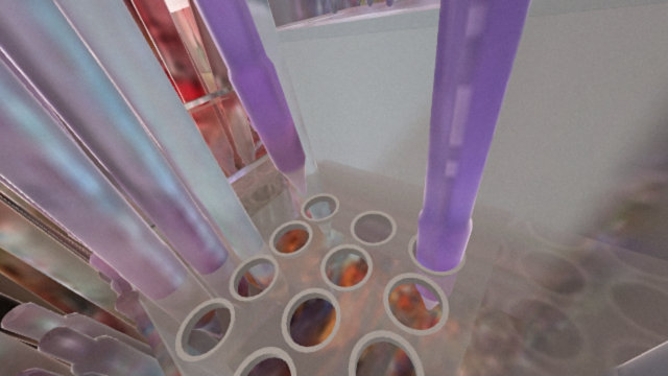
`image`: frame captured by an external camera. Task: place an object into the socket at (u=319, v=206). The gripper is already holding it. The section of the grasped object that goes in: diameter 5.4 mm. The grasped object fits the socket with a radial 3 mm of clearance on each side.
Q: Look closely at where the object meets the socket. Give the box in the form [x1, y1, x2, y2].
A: [240, 100, 380, 240]
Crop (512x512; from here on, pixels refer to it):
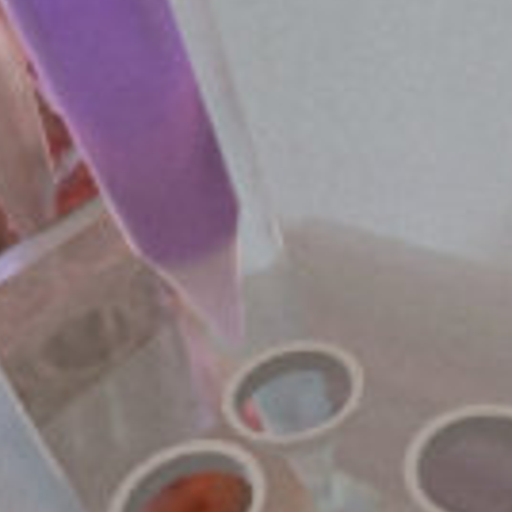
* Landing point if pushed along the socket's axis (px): [240, 352]
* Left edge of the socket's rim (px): [233, 406]
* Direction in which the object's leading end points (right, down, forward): [0.22, 0.70, 0.68]
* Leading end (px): [238, 346]
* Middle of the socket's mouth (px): [292, 388]
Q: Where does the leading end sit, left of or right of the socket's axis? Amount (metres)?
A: Left, 0.0039 m
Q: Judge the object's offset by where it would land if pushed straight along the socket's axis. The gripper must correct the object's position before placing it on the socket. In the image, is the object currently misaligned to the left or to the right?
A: To the left
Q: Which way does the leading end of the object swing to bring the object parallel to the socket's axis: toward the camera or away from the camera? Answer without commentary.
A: Toward
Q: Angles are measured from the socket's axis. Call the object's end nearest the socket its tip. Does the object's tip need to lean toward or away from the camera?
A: It needs to lean toward the camera.
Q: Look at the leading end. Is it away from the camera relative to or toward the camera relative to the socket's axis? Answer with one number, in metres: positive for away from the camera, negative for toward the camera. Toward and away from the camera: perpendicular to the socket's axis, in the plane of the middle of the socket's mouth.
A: 0.0076
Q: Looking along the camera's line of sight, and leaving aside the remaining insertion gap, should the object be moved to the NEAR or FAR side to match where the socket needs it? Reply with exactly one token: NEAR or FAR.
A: NEAR
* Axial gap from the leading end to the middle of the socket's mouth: 0.0009 m
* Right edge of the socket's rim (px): [350, 370]
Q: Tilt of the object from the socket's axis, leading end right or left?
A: Right
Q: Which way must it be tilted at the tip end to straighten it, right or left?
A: left
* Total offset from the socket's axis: 0.0085 m
